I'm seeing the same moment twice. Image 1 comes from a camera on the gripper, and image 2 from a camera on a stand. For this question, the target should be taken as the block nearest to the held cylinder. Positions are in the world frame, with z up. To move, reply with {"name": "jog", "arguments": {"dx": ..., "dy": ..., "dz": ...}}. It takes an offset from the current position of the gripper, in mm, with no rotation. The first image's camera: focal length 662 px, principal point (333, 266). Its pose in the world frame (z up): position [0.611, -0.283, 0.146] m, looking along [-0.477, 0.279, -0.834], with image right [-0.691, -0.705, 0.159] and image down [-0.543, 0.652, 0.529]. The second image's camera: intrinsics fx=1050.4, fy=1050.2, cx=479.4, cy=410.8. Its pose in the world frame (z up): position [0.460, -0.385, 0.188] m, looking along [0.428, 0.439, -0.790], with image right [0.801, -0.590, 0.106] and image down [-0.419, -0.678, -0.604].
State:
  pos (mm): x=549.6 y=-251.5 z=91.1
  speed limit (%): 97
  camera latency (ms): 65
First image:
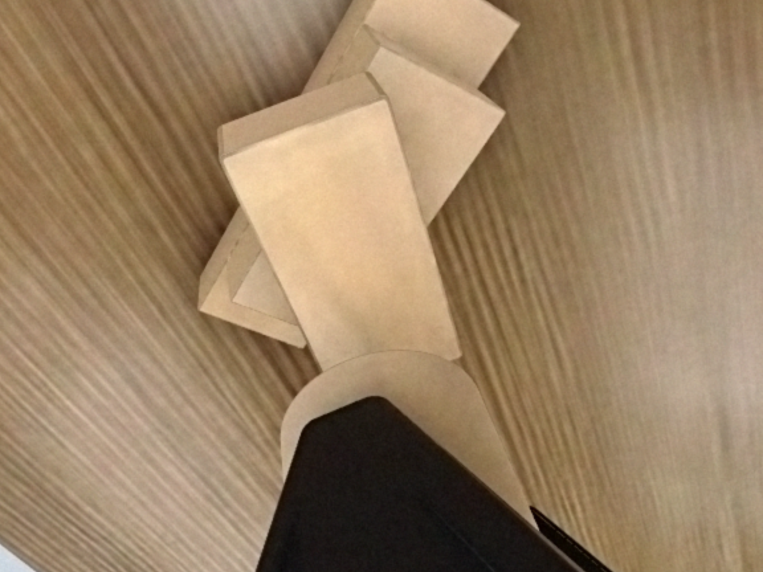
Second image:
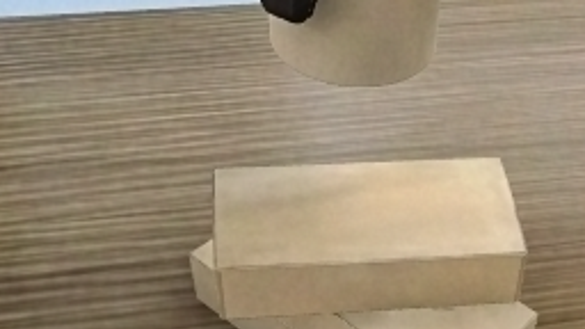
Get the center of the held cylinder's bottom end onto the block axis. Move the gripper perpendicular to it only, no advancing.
{"name": "jog", "arguments": {"dx": 0.7, "dy": -5.0, "dz": 0.0}}

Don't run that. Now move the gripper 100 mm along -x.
{"name": "jog", "arguments": {"dx": -100.0, "dy": 0.0, "dz": 0.0}}
